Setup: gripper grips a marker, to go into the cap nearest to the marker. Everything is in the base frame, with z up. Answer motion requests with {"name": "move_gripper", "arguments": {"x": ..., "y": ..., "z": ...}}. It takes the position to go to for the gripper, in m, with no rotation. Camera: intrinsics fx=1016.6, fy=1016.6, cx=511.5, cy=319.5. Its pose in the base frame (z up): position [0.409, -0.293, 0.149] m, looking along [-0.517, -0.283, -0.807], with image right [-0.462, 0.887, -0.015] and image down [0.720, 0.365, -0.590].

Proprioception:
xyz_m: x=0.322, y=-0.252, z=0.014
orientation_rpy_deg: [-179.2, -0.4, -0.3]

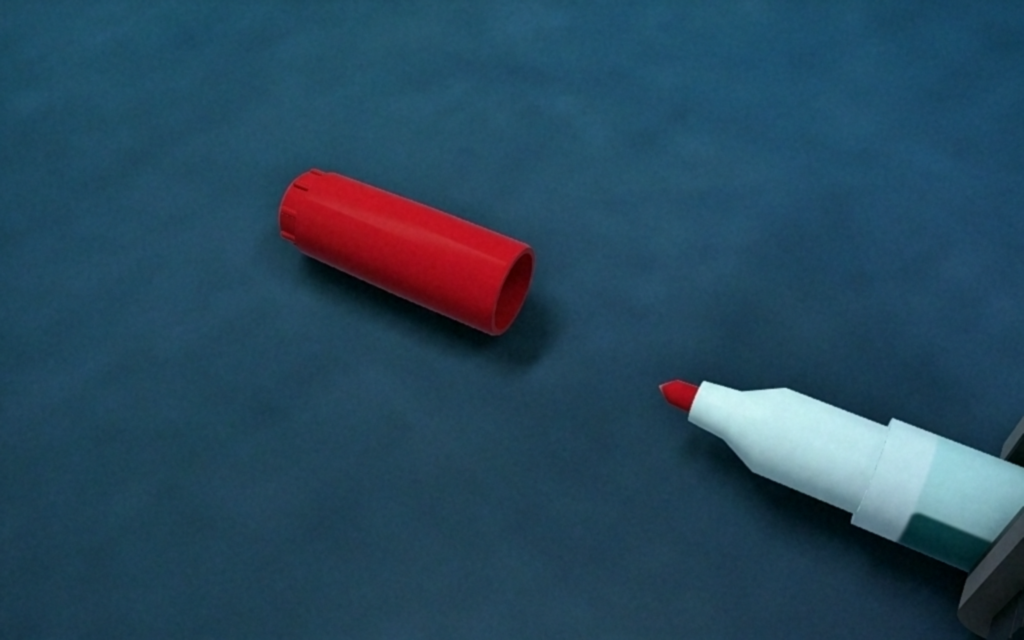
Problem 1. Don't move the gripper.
{"name": "move_gripper", "arguments": {"x": 0.322, "y": -0.252, "z": 0.014}}

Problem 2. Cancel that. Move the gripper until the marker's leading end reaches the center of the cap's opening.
{"name": "move_gripper", "arguments": {"x": 0.314, "y": -0.282, "z": 0.012}}
